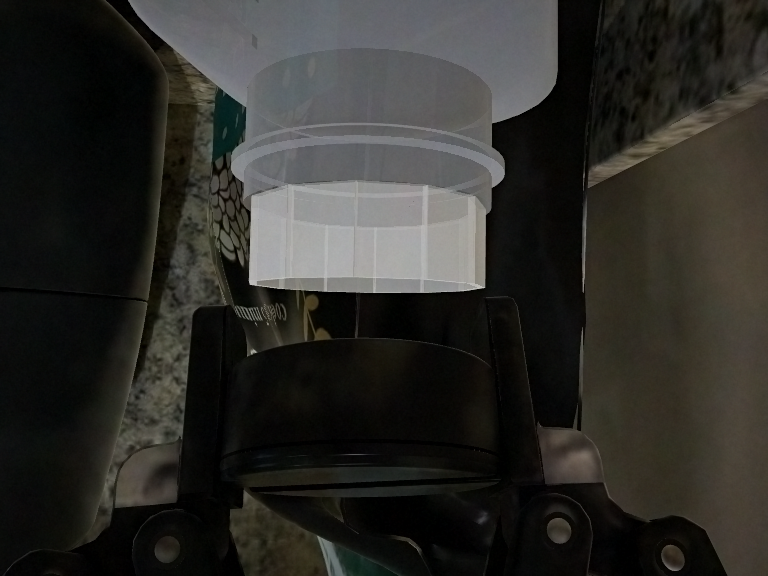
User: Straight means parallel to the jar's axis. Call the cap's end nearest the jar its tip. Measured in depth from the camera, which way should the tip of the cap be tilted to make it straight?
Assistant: Toward the camera
